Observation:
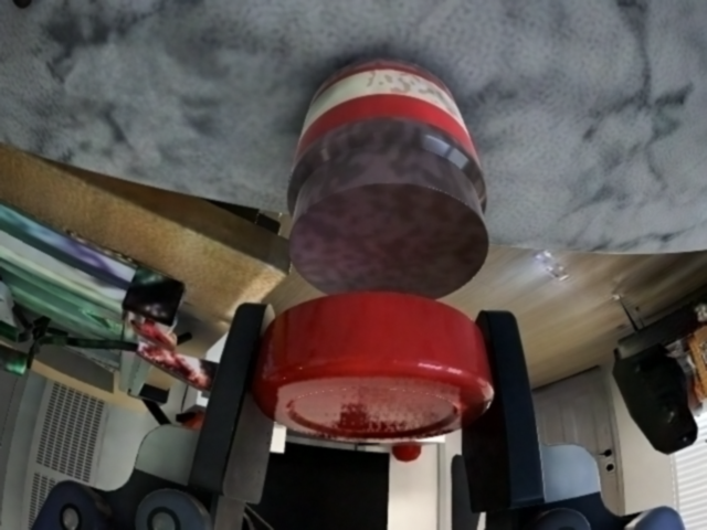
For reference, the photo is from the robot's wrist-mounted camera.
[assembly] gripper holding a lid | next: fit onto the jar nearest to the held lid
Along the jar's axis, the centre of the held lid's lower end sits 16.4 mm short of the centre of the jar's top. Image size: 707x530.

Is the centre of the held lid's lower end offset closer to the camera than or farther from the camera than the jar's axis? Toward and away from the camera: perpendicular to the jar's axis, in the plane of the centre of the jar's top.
farther

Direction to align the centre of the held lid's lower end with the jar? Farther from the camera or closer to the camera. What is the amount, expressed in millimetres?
10.5 mm closer

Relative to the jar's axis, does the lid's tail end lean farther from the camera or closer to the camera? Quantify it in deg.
6.7 degrees closer

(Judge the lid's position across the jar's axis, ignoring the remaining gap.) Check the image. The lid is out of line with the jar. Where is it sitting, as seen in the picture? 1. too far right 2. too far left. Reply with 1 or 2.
2

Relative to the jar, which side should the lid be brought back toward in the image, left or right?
Right

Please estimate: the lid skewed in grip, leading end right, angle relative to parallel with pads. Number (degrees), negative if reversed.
-1.4
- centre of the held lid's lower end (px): [373, 357]
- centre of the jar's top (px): [389, 259]
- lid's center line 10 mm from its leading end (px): [372, 404]
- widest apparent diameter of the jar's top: 201 px
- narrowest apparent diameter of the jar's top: 124 px
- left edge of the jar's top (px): [289, 260]
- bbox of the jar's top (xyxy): [287, 184, 488, 307]
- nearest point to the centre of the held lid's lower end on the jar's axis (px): [389, 337]
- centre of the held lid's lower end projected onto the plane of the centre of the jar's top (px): [374, 287]
